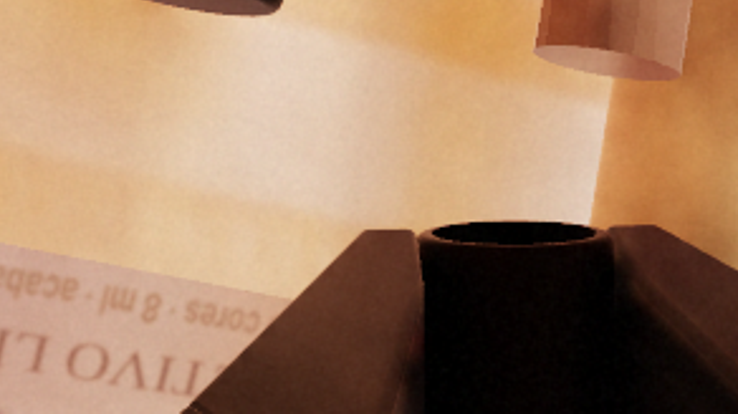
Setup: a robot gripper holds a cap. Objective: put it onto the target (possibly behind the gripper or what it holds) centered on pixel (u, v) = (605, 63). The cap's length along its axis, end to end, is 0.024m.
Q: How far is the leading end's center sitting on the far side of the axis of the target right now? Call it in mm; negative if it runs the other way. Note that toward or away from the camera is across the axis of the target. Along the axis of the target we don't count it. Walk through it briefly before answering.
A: Leading end at [514, 232], target at [605, 63]
Gap along the axis ≈ 13.2 mm
Pushed straight on, it lands at [544, 58]
Its miss has a component of 5.4 px away from the camera
Scale that way ≈ 2.26 px/mm
Offset = 5.4 / 2.26 = 2.4 mm
Final answer: +2.4
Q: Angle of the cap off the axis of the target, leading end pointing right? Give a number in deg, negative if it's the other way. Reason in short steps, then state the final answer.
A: Leading end at [514, 232]
10 mm back along its center line: [516, 369]
If it were straight, that would be at [490, 370]
The difference has a component of 25.1 px right
At about 13.79 px/mm, that's 25.1 / 13.79 = 1.8 mm
Its back end leans asin(1.8 / 10) = 10° that way, so its leading end points left
Final answer: -10
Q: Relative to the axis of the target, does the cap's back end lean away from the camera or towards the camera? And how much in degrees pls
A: Away, 11°
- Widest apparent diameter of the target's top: 150 px
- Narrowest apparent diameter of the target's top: 25 px
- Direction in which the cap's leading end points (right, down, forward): [-0.01, -1.00, 0.05]
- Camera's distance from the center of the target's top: 10.5 cm
